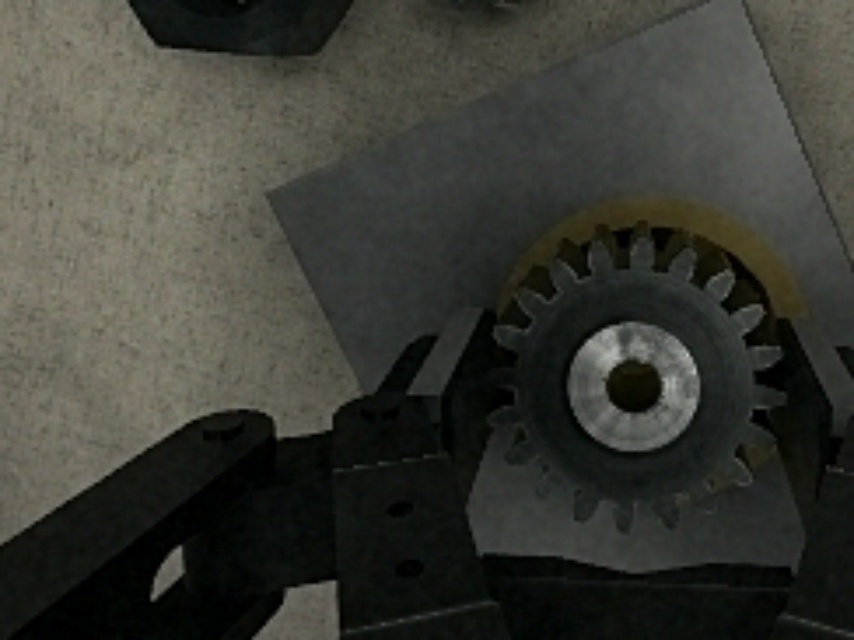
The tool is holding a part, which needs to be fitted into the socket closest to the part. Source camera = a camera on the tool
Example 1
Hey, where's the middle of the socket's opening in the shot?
(650, 354)

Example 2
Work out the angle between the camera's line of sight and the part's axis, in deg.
16.7°

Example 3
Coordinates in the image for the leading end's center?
(634, 351)

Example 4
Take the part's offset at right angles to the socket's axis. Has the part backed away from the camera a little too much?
No

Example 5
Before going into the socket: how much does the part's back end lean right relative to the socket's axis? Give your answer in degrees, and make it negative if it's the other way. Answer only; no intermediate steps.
0.3

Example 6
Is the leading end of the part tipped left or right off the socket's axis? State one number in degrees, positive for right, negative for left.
-0.3

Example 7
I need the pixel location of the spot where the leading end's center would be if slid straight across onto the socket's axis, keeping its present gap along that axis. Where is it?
(650, 363)

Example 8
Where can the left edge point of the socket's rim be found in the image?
(520, 351)

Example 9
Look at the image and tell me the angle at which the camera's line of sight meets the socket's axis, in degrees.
21.8°
